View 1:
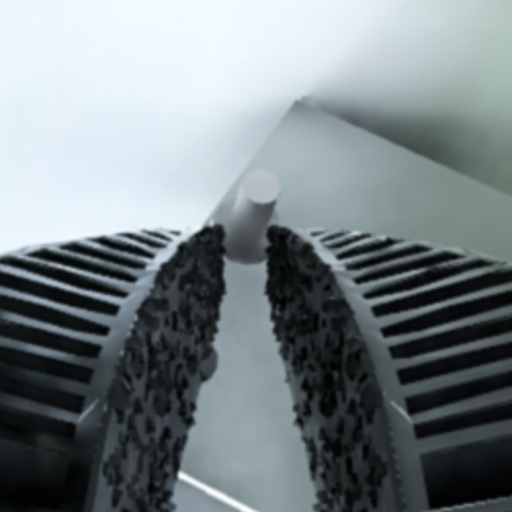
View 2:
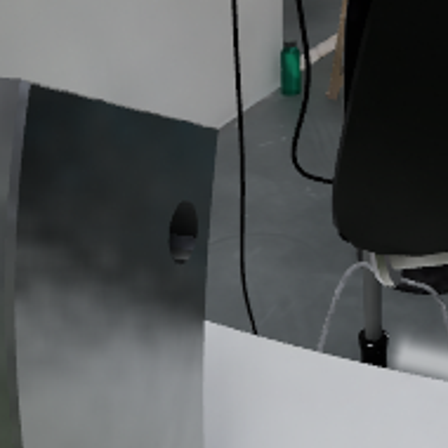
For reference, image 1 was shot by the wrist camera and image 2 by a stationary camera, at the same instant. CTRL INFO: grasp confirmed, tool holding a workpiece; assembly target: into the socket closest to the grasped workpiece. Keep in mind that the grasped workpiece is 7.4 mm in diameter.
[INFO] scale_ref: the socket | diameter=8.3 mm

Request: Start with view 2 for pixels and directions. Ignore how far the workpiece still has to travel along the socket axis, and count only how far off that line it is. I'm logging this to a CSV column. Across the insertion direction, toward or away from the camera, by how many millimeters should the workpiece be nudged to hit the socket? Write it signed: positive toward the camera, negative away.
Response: -4

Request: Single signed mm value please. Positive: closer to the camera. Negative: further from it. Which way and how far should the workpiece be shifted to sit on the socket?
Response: -4

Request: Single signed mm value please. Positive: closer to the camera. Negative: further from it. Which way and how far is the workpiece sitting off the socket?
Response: 4

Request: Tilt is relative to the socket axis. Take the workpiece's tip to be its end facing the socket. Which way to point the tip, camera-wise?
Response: Toward the camera.

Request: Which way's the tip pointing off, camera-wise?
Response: Away from the camera.

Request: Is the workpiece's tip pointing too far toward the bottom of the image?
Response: Yes

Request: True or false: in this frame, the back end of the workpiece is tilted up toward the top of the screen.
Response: True
